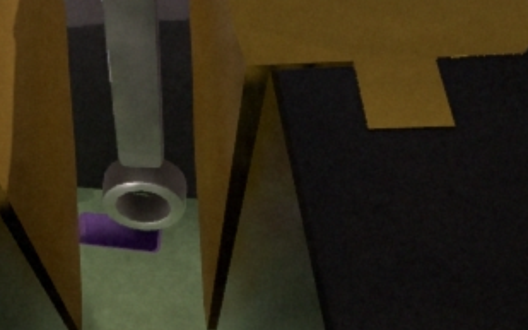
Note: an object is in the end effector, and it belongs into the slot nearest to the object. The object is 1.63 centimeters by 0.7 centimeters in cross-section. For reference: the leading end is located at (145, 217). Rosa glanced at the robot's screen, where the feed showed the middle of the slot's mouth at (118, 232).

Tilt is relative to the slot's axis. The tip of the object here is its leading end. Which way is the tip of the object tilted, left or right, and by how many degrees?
Right, 2 degrees
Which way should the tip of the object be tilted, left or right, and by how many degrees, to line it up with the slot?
Left, 2 degrees
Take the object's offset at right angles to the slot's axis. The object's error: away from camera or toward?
Toward the camera.
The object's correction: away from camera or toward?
Away from the camera.
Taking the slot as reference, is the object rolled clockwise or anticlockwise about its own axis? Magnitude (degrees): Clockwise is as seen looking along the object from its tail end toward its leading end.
Anticlockwise, 2 degrees
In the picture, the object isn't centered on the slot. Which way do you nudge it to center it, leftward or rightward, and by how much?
Leftward, 5.7 mm
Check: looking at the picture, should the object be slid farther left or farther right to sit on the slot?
Farther left
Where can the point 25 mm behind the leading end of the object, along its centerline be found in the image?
(139, 137)
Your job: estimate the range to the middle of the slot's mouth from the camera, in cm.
15.9 cm
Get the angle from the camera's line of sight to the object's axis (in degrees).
34 degrees
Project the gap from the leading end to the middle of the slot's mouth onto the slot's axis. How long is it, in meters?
0.0102 m
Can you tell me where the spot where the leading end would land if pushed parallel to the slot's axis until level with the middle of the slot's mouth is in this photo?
(145, 245)
